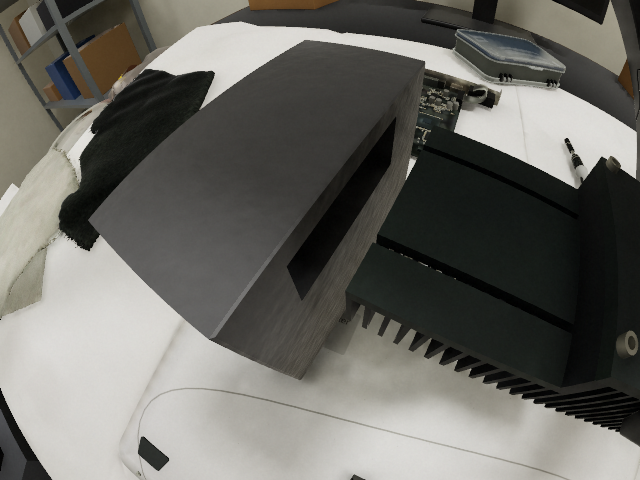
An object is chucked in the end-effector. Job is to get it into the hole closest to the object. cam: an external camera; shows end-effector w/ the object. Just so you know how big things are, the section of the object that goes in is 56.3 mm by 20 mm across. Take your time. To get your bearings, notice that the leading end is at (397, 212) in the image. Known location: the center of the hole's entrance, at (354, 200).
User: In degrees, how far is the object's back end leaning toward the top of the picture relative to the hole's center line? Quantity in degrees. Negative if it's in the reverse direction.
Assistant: +1
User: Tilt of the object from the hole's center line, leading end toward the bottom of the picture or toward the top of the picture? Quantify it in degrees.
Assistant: down, 1°
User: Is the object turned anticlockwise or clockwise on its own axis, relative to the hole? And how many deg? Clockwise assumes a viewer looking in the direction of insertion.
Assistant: 0°
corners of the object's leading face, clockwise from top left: (433, 124), (423, 171), (346, 319), (345, 290)
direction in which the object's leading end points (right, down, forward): [-0.86, -0.39, 0.34]
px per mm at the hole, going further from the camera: 1.1
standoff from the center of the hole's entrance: 12 mm
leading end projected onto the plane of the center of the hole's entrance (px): (354, 195)
